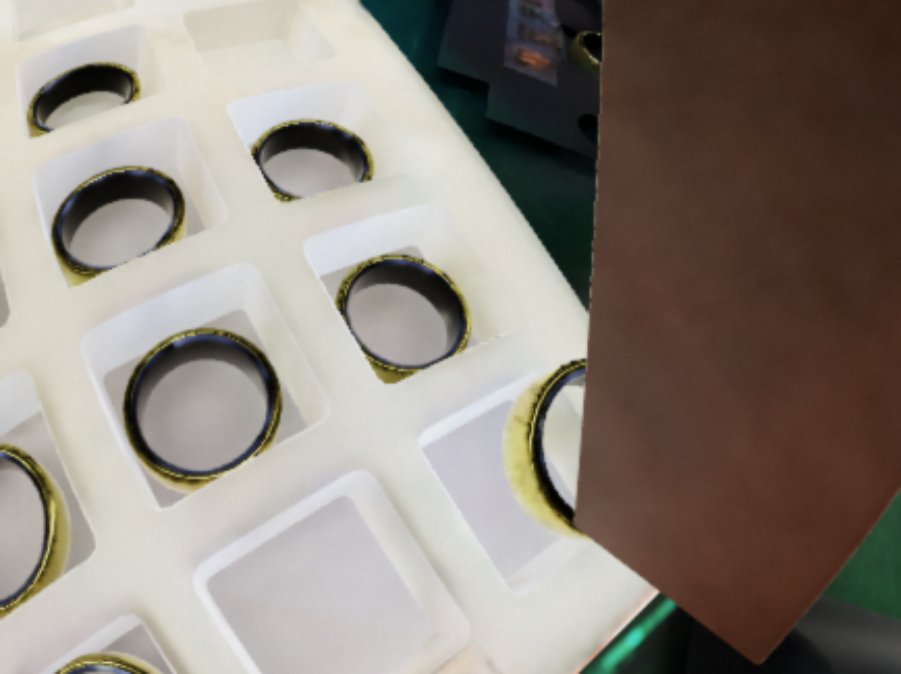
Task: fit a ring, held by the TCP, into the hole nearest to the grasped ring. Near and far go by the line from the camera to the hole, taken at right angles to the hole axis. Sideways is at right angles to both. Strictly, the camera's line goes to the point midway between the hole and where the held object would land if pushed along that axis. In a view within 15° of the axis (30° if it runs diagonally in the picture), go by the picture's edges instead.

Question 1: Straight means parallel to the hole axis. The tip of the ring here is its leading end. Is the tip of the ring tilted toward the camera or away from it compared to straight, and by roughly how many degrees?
Away from the camera, 3.4°
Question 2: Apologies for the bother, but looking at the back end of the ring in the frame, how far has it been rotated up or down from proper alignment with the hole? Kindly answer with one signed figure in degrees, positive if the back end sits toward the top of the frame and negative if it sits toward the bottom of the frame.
-7.4°
